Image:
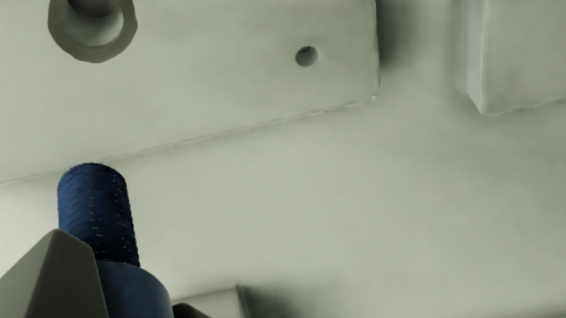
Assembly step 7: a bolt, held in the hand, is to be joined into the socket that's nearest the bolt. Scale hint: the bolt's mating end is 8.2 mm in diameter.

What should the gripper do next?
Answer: Swing the bolt's back end 5 degrees left and 4 degrees to the far side, pivoting on its leading end. Move the bolt 1.3 mm left and 6.6 mm to the near side. Then guide it straight in.
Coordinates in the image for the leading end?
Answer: (91,189)
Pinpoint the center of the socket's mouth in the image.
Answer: (92,20)
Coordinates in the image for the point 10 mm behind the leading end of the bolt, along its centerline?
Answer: (97,242)
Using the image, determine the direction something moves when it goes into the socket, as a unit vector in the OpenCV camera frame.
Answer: [-0.05, -0.66, 0.75]
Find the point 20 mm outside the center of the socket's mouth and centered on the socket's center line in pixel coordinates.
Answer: (86,96)
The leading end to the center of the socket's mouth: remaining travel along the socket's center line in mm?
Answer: 29.7 mm
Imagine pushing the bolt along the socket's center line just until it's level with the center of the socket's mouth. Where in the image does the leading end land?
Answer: (98,63)
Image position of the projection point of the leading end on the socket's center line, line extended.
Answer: (83,142)
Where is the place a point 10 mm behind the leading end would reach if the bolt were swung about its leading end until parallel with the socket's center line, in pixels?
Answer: (88,247)
